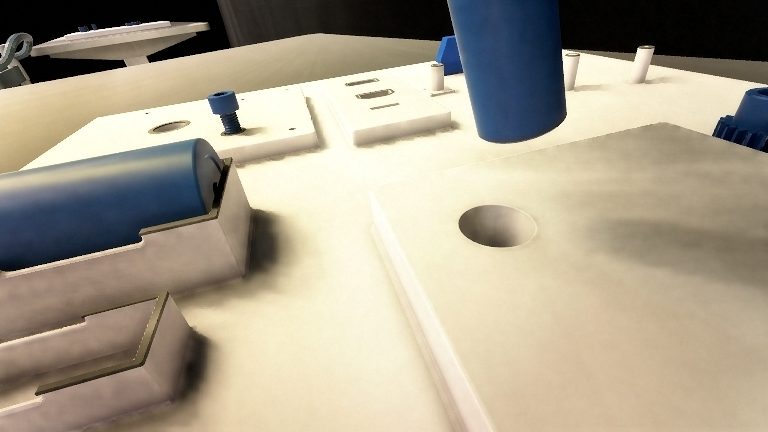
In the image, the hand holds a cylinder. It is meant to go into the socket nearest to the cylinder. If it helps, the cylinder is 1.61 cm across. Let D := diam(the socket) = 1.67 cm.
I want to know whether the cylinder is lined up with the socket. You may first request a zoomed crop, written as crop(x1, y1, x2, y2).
crop(348, 0, 768, 420)
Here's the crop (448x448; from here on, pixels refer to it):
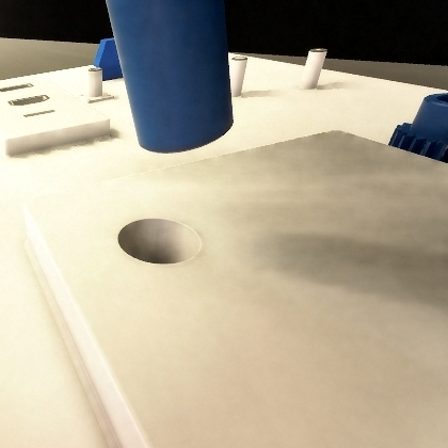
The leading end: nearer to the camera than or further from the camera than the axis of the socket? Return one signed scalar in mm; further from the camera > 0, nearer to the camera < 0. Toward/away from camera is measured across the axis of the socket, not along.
1.2
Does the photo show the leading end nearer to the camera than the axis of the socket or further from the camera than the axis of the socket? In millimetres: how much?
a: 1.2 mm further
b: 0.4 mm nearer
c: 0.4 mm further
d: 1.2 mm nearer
a
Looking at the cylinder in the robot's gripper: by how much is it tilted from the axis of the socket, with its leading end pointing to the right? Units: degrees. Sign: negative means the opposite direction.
14
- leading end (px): [183, 132]
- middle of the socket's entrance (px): [158, 238]
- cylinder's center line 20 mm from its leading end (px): [165, 13]
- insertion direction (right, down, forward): [0.10, 0.83, 0.55]
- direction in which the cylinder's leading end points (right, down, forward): [0.35, 0.78, 0.52]
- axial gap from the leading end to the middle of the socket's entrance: 23.1 mm
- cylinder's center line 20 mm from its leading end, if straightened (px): [198, 4]
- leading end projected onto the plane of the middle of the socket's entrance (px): [171, 237]
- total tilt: 14°
